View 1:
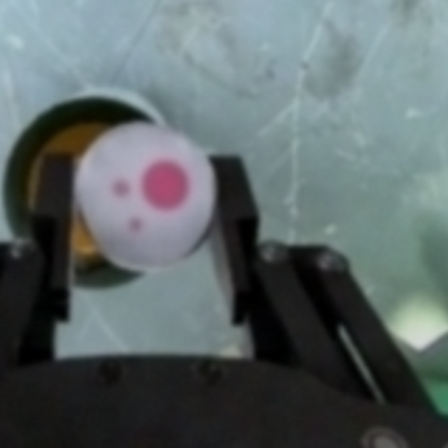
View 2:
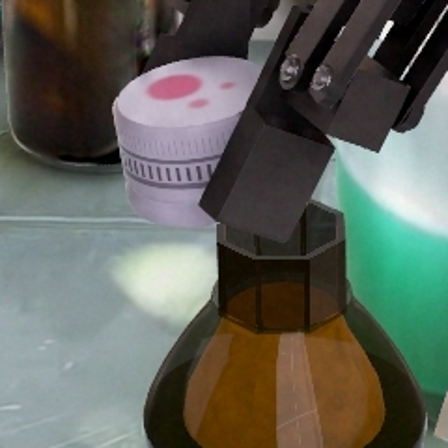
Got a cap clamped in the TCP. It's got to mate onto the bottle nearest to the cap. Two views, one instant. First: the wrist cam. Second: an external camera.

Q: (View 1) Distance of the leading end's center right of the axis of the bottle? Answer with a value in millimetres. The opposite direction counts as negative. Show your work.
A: Leading end at [140, 190], bottle at [84, 221]
Gap along the axis ≈ 3.8 mm
Pushed straight on, it lands at [140, 187]
Its miss has a component of 56.1 px right
Scale that way ≈ 4.42 px/mm
Offset = 56.1 / 4.42 = 12.7 mm
Answer: 12.7

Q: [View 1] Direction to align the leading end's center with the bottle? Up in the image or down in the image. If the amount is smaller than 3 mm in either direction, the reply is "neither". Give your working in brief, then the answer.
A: Leading end at [140, 190], bottle at [84, 221]
Gap along the axis ≈ 3.8 mm
Pushed straight on, it lands at [140, 187]
Its miss has a component of 34.6 px up in the image
Scale that way ≈ 4.61 px/mm
Offset = 34.6 / 4.61 = 7.5 mm
Answer: down

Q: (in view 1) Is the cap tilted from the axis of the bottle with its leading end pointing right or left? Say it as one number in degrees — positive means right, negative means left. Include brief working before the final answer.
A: Leading end at [140, 190]
10 mm back along its center line: [144, 193]
If it were straight, that would be at [140, 198]
The difference has a component of 3.3 px right
At about 4.78 px/mm, that's 3.3 / 4.78 = 0.7 mm
Its back end leans asin(0.7 / 10) = 4° that way, so its leading end points left
Answer: -4

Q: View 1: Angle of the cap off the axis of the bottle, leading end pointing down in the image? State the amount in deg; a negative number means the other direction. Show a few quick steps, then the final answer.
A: Leading end at [140, 190]
10 mm back along its center line: [144, 193]
If it were straight, that would be at [140, 198]
The difference has a component of 5.5 px up in the image
At about 4.97 px/mm, that's 5.5 / 4.97 = 1.1 mm
Its back end leans asin(1.1 / 10) = 6° that way, so its leading end points down in the image
Answer: 6
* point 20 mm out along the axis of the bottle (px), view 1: [77, 242]
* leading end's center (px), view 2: [210, 185]
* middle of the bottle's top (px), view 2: [281, 227]
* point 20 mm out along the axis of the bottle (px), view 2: [279, 123]
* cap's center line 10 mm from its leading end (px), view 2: [201, 134]
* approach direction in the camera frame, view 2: [0.02, 0.88, 0.48]
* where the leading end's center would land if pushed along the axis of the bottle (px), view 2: [211, 205]
